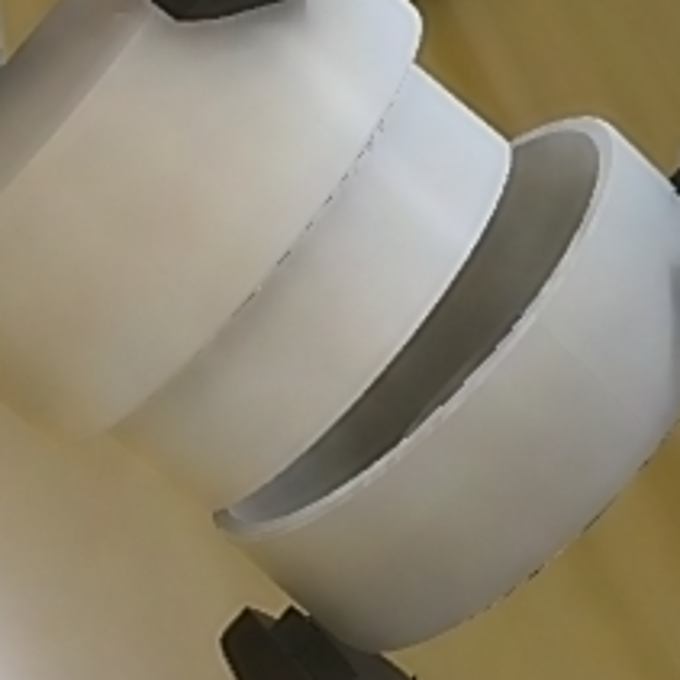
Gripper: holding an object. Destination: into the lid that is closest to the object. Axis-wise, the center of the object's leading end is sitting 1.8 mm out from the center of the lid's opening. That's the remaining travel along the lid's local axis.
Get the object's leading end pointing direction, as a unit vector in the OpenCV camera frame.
[0.77, 0.63, 0.14]
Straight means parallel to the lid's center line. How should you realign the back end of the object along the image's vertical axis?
Tilt it up
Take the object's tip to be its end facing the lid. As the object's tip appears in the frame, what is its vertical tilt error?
Tip tilted up
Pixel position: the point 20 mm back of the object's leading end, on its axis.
(96, 114)
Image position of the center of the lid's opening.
(408, 324)
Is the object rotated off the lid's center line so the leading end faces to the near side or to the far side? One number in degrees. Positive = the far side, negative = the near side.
-4
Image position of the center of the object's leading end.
(348, 323)
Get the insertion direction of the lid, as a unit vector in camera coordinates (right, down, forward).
[0.72, 0.66, 0.21]
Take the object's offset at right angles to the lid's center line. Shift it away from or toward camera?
Toward
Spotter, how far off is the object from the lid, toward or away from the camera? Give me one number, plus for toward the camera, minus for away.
-2.9 mm
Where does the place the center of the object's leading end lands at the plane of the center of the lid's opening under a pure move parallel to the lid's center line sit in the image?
(370, 343)
